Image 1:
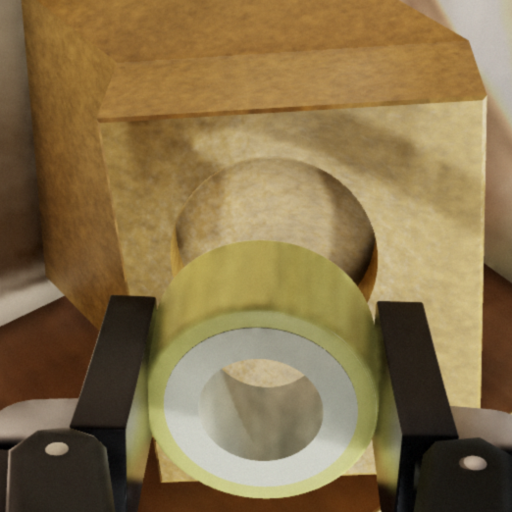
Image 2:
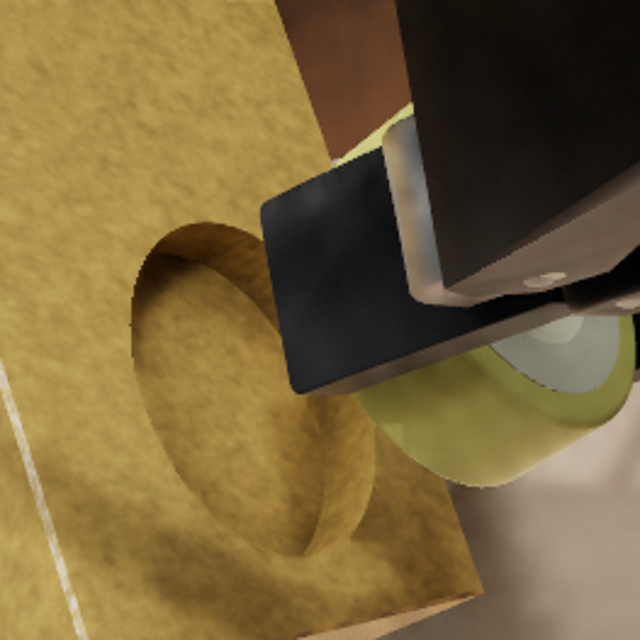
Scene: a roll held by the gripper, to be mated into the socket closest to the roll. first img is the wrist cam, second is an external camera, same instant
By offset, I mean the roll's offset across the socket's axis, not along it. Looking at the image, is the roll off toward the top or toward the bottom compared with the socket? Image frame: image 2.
It's off toward the bottom of the image.
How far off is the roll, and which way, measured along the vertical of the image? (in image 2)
3 mm toward the bottom
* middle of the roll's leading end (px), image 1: [265, 338]
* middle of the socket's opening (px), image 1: [273, 261]
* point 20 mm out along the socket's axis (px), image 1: [270, 327]
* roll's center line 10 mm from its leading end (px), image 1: [263, 382]
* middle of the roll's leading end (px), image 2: [420, 323]
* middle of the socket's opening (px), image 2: [257, 386]
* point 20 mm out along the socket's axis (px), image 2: [369, 323]
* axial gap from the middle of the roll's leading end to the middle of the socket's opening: 2.7 cm
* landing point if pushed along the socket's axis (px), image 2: [267, 407]
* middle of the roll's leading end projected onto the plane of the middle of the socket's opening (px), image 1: [269, 249]
